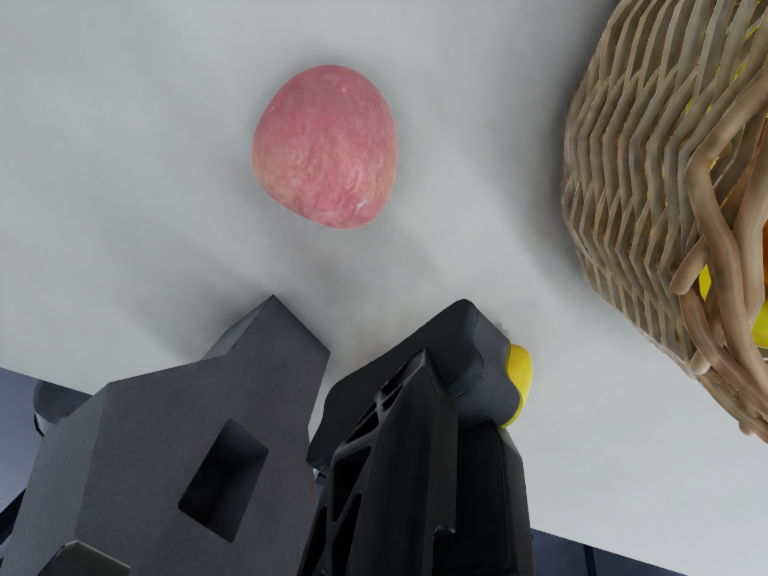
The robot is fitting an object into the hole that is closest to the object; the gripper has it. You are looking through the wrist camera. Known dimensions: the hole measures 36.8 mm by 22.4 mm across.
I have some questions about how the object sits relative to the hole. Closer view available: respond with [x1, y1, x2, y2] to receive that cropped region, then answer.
[100, 126, 550, 576]
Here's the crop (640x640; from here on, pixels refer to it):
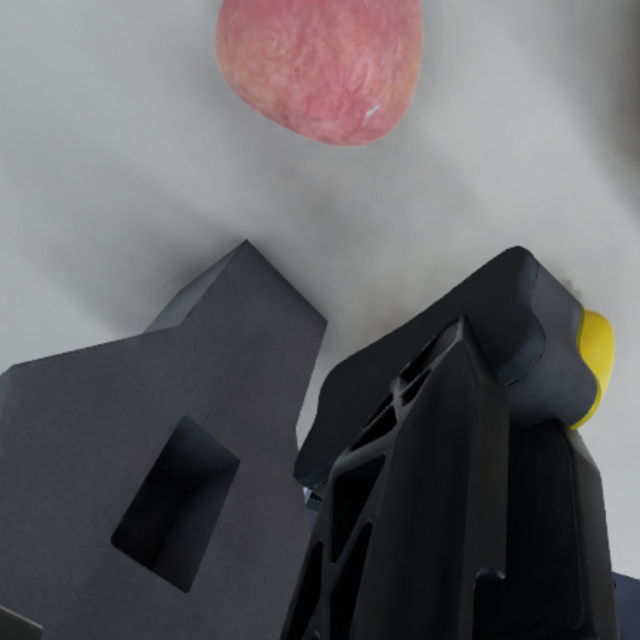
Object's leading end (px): (335, 443)
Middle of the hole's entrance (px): (184, 494)
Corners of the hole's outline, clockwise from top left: (183, 412), (242, 460), (187, 596), (107, 542)
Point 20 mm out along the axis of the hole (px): (240, 461)
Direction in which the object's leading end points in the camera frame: [-0.69, 0.55, 0.47]
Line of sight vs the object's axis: 44°
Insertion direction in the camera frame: [-0.78, 0.54, 0.31]
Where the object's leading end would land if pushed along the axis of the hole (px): (246, 492)
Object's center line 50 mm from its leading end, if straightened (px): (499, 352)

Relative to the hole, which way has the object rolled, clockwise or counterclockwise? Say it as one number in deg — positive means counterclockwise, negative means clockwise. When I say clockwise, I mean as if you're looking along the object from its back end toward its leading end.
1

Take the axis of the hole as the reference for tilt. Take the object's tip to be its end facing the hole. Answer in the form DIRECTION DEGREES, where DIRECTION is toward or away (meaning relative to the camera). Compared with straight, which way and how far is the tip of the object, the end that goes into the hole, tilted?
away 11

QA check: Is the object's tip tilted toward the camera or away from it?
The tip is tilted 11° away from the camera.

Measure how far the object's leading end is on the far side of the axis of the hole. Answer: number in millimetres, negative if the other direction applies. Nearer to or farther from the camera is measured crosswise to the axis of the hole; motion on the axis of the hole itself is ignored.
18.3
